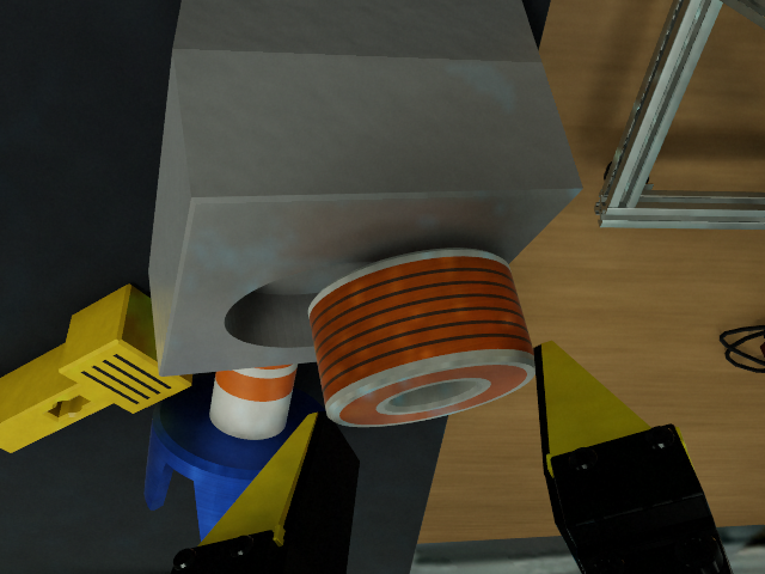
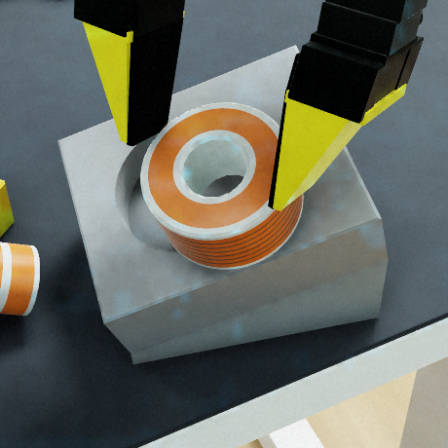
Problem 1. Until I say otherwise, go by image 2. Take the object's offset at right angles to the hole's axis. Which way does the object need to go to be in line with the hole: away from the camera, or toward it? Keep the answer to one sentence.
It needs to go away from the camera.
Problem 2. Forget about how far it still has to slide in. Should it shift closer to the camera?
No
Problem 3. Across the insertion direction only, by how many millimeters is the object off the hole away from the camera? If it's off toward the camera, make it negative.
-15 mm
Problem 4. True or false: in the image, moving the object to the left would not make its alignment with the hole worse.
True
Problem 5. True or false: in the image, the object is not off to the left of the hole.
True
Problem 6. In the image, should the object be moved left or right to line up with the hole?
Left
